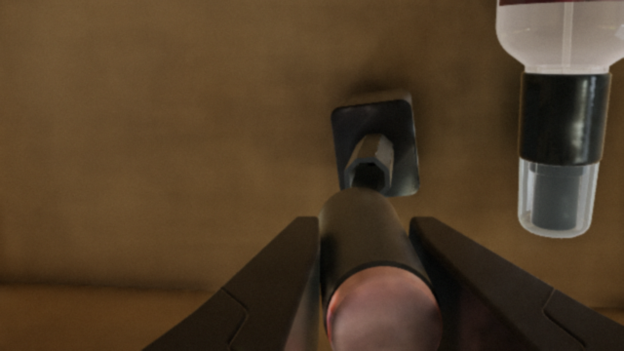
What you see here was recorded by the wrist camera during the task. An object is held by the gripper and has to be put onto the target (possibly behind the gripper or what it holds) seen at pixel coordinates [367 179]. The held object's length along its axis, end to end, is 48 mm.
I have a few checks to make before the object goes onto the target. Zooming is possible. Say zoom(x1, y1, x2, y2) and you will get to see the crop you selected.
zoom(210, 90, 470, 350)
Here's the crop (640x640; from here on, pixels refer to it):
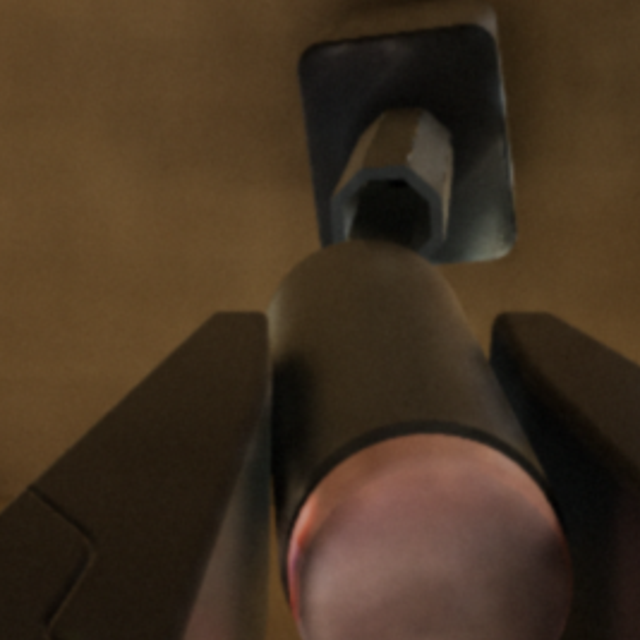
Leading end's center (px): (363, 338)
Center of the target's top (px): (386, 221)
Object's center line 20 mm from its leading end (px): (385, 419)
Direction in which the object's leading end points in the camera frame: [-0.01, -0.21, 0.98]
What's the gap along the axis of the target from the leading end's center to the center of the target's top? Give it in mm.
Unclear when looking along the axis: probably 33 to 50 mm. A look from the side would help.
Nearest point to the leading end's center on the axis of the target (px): (358, 320)
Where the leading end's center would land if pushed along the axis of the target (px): (390, 235)
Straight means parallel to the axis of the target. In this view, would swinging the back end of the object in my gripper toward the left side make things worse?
No
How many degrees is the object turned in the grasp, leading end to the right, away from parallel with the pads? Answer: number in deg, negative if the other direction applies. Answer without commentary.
0
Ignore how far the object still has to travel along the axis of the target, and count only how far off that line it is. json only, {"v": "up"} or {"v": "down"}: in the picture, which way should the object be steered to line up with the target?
{"v": "up"}
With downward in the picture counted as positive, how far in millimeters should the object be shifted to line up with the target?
-1.5 mm
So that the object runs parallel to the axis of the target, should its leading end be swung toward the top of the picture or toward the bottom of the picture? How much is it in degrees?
Up, 1 deg
